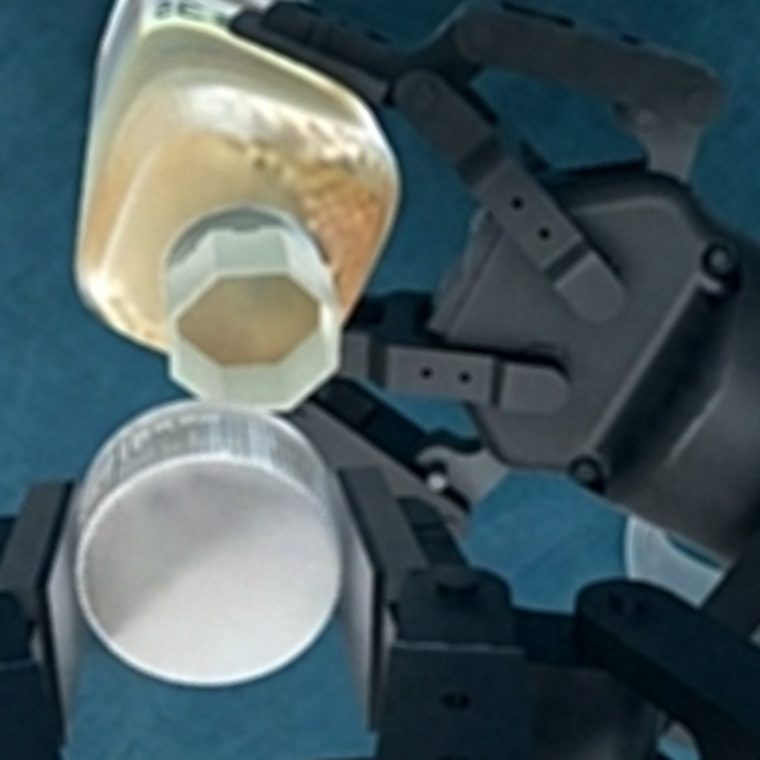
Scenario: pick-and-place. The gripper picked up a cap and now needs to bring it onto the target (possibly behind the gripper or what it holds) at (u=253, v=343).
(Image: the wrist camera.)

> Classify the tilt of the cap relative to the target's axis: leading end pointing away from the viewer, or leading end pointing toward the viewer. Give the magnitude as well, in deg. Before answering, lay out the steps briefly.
Leading end at (207, 516)
10 mm back along its center line: (208, 550)
If it were straight, that would be at (210, 564)
The difference has a component of 12.7 px toward the viewer
At about 5.29 px/mm, that's 12.7 / 5.29 = 2.4 mm
Its back end leans asin(2.4 / 10) = 14° that way, so its leading end points away from the viewer
=> 14 deg away

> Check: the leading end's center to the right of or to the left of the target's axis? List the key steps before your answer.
Leading end at (207, 516), target at (253, 343)
Gap along the axis ≈ 38.0 mm
Pushed straight on, it lands at (197, 370)
Its miss has a component of 58.4 px to the left
Scale that way ≈ 5.87 px/mm
Offset = 58.4 / 5.87 = 9.9 mm
=> left

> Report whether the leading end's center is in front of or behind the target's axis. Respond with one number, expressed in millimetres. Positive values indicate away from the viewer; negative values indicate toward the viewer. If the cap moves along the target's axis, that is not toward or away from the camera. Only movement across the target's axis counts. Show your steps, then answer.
Leading end at (207, 516), target at (253, 343)
Gap along the axis ≈ 38.0 mm
Pushed straight on, it lands at (197, 370)
Its miss has a component of 21.4 px away from the viewer
Scale that way ≈ 4.91 px/mm
Offset = 21.4 / 4.91 = 4.4 mm
=> 4.4
